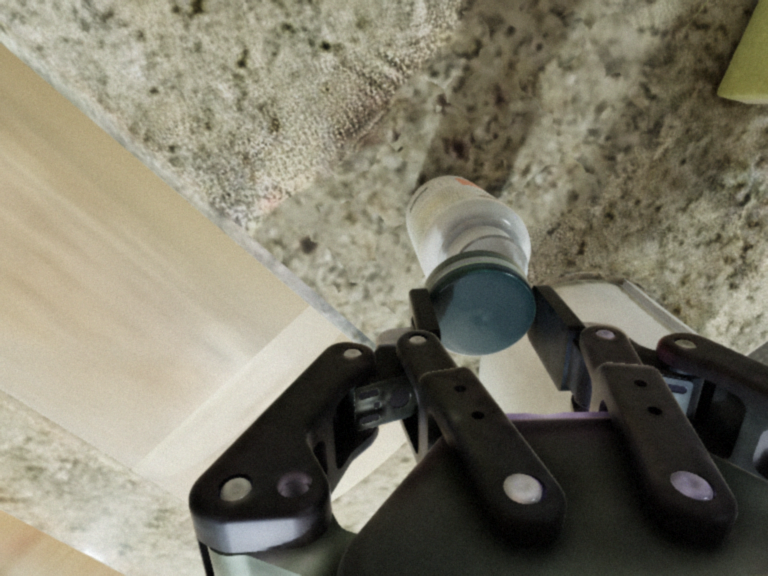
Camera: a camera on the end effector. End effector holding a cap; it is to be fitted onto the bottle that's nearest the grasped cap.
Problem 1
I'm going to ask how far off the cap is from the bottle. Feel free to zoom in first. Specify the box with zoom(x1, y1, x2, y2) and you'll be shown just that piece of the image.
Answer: zoom(370, 160, 570, 360)
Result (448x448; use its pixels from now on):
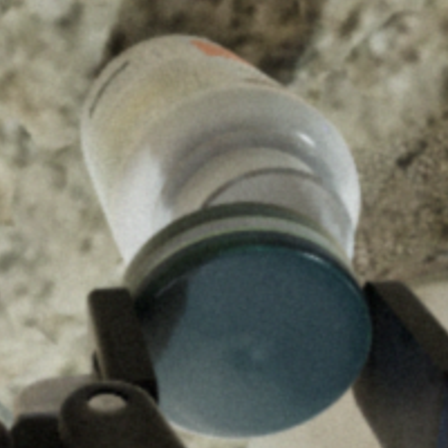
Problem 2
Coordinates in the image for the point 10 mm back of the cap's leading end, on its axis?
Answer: (243, 338)
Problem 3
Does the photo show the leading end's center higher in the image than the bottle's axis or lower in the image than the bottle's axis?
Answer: lower
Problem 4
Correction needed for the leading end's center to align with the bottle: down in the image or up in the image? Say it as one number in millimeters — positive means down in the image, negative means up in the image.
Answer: -4
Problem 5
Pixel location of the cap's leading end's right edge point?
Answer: (352, 305)
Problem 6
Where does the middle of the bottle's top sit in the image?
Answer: (268, 250)
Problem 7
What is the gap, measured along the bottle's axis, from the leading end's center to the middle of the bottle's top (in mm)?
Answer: 15
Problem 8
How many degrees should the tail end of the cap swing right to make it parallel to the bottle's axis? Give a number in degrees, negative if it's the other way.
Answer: 4.0
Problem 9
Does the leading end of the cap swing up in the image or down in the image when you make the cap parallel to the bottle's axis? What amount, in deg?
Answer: 12.0° down
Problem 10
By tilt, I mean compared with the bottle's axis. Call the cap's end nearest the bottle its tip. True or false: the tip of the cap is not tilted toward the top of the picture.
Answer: False
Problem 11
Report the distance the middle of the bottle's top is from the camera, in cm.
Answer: 19.0 cm
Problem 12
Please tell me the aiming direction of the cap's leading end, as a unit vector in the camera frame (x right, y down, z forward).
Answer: [0.02, -0.55, 0.83]
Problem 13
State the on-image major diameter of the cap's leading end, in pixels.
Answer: 240
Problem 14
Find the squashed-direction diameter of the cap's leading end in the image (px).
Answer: 191
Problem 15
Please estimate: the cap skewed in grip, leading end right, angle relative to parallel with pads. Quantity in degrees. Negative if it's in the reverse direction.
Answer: 1.8
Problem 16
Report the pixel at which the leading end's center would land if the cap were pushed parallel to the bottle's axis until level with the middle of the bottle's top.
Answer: (215, 272)
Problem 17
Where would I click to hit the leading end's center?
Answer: (234, 303)
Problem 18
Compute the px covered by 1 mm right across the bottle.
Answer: 5.4
